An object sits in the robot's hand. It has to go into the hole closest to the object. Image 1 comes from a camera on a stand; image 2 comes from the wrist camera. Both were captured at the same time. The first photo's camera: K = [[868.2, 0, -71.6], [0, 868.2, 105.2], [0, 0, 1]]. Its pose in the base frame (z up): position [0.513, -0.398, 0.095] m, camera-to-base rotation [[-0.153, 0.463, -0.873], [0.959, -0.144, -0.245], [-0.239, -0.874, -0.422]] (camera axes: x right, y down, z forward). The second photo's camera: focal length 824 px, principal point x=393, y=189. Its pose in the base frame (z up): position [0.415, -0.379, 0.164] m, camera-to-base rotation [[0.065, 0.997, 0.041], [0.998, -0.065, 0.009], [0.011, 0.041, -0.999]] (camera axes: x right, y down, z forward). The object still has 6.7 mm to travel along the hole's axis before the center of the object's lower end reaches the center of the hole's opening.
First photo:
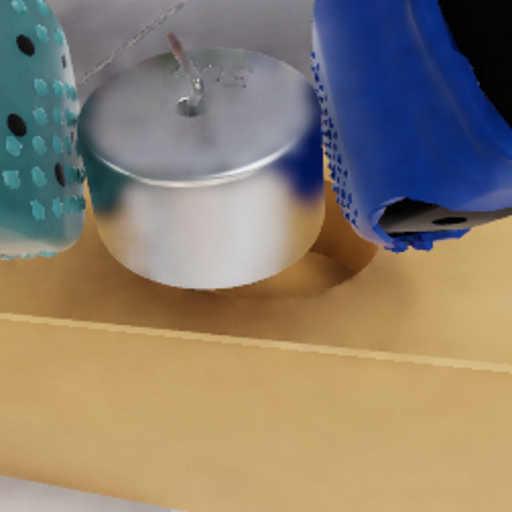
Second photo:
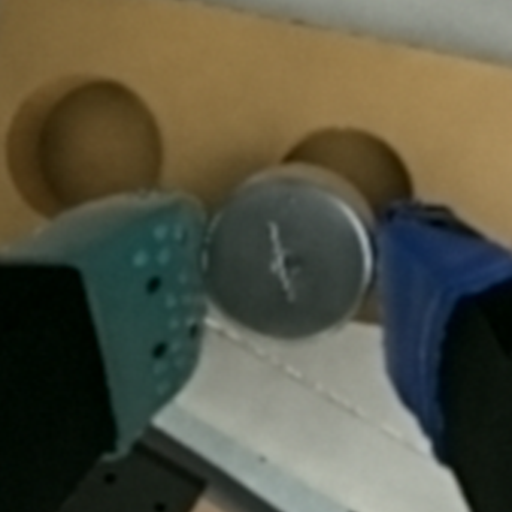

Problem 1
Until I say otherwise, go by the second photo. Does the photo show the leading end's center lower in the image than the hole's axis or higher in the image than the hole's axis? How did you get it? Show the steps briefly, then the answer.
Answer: Leading end at x=298, y=240, hole at x=338, y=203
Gap along the axis ≈ 6.7 mm
Pushed straight in, it lands at x=302, y=236
Its miss has a component of 33.1 px down in the image
Scale that way ≈ 6.03 px/mm
Offset = 33.1 / 6.03 = 5.5 mm
Answer: Lower

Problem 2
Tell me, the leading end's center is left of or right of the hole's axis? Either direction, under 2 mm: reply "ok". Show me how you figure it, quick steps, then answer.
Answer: Leading end at x=298, y=240, hole at x=338, y=203
Gap along the axis ≈ 6.7 mm
Pushed straight in, it lands at x=302, y=236
Its miss has a component of 35.8 px left
Scale that way ≈ 6.09 px/mm
Offset = 35.8 / 6.09 = 5.9 mm
Answer: Left

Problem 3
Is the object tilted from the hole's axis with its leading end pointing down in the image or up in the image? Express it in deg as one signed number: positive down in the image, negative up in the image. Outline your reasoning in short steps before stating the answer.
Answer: Leading end at x=298, y=240
20 mm back along its center line: x=282, y=272
If it were straight, that would be at x=282, y=255
The difference has a component of 16.8 px down in the image
At about 7.48 px/mm, that's 16.8 / 7.48 = 2.2 mm
Its tail end leans asin(2.2 / 20) = 6° that way, so its leading end points up in the image
Answer: -6
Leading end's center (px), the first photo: x=206, y=212
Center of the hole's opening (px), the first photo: x=260, y=228
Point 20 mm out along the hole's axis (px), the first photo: x=246, y=81
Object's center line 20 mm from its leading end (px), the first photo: x=186, y=64
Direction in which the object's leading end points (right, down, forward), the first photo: [0.26, 0.82, 0.52]
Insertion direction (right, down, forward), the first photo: [0.24, 0.87, 0.42]
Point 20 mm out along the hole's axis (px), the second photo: x=330, y=211
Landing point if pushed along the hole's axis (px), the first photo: x=212, y=260

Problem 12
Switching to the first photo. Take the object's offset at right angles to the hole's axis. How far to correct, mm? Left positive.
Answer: -5.8 mm

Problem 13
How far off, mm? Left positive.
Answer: 5.8 mm
